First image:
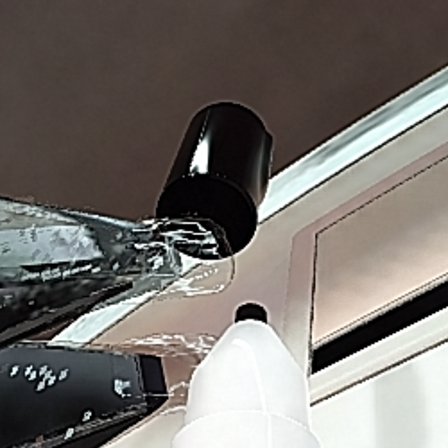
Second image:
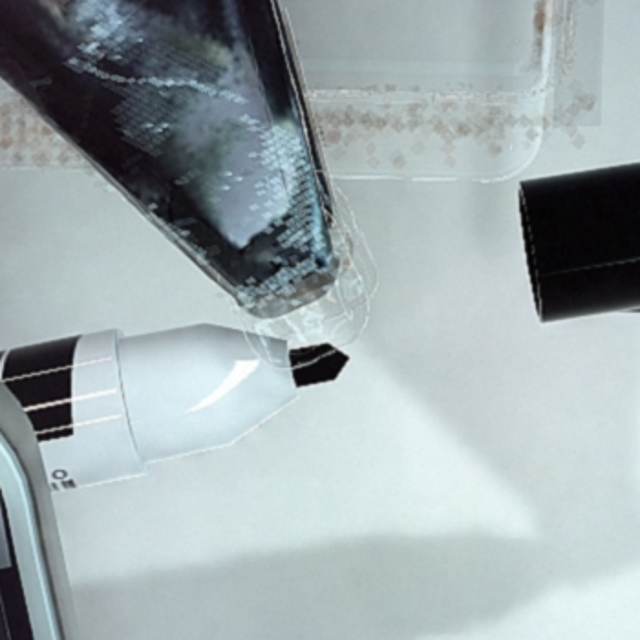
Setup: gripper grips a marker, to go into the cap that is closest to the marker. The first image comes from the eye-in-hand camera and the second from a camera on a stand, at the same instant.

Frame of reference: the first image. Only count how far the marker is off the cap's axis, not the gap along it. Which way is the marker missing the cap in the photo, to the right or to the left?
It's missing it to the right.
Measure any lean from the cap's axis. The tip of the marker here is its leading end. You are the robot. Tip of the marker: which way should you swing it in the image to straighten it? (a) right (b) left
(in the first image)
a
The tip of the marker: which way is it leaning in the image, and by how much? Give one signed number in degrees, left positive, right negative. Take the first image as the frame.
4°
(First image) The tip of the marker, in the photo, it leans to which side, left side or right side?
left
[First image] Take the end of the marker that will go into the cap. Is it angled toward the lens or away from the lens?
Toward the lens
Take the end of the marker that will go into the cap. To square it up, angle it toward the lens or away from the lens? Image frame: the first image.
Away from the lens
